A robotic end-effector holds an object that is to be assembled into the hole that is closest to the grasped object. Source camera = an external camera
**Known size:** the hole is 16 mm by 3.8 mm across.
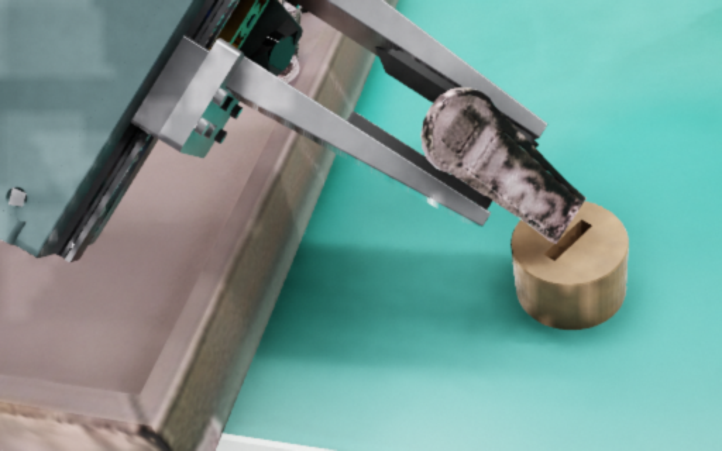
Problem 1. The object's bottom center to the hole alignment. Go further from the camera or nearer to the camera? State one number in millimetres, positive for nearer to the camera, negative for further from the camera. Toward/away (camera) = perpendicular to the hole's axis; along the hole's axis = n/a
0.5

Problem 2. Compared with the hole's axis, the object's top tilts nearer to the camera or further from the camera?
Nearer

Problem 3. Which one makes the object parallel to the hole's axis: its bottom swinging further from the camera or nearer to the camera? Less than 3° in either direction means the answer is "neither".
Nearer

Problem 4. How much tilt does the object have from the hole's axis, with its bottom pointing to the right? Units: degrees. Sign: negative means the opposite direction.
30

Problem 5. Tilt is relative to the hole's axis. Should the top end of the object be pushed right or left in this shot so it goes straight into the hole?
Right.

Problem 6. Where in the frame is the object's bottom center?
[568, 219]

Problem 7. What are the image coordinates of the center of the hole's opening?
[568, 239]

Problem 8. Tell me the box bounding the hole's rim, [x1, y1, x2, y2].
[543, 219, 592, 261]

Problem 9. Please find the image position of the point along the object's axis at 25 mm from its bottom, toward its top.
[513, 175]

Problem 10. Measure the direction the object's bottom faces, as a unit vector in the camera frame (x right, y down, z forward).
[0.70, 0.43, 0.57]

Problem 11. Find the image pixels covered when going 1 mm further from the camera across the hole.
2.8

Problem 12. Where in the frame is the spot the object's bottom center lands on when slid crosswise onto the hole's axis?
[567, 221]

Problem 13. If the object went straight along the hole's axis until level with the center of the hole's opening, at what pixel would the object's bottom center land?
[568, 238]
